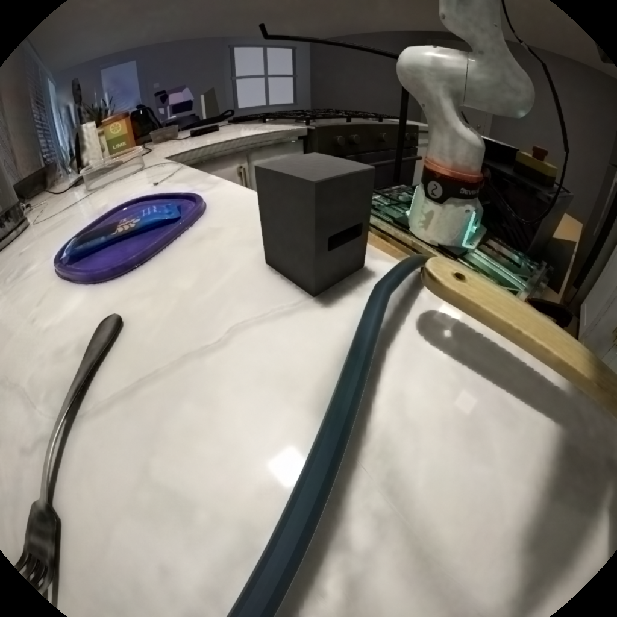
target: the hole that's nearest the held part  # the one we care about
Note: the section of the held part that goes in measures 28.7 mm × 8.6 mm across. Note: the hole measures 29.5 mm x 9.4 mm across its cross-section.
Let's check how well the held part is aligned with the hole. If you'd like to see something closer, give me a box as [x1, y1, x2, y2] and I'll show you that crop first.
[240, 100, 580, 440]
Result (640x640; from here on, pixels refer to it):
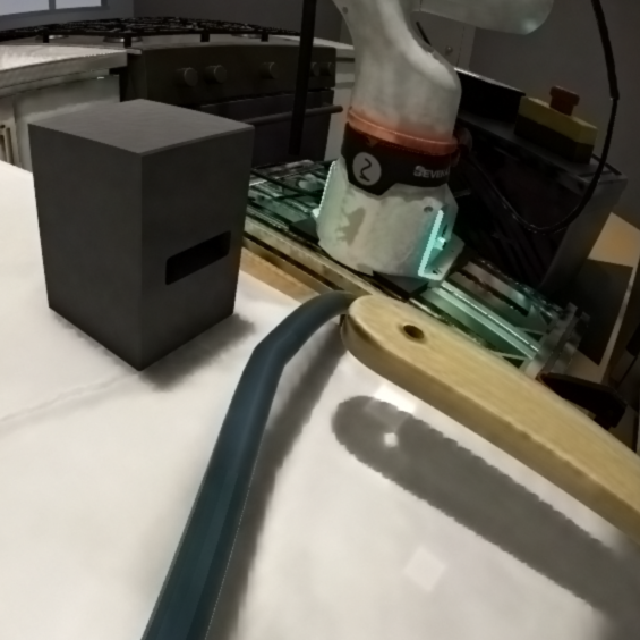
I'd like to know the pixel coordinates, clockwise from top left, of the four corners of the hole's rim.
[166, 258], [231, 229], [228, 254], [165, 287]
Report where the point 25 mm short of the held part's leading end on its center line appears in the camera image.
[428, 357]
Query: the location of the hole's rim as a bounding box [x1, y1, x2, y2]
[165, 229, 231, 287]
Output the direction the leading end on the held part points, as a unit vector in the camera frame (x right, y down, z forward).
[-0.72, -0.50, 0.48]
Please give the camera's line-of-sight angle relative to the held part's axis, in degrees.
78°
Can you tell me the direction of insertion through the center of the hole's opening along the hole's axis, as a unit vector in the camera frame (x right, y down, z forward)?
[-0.67, -0.51, 0.53]
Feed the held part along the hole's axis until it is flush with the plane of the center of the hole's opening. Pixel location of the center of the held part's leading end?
[219, 246]
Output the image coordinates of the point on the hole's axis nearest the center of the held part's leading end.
[332, 326]
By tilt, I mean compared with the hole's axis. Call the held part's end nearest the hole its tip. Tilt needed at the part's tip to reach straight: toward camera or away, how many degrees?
Away, 4°
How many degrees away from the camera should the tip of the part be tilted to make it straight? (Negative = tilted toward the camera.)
4°
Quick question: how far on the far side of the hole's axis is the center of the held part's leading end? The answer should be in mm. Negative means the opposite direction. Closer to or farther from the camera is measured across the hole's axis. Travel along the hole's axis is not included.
7.5
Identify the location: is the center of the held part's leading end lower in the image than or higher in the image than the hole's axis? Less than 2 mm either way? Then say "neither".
higher
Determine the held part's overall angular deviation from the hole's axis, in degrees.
4°
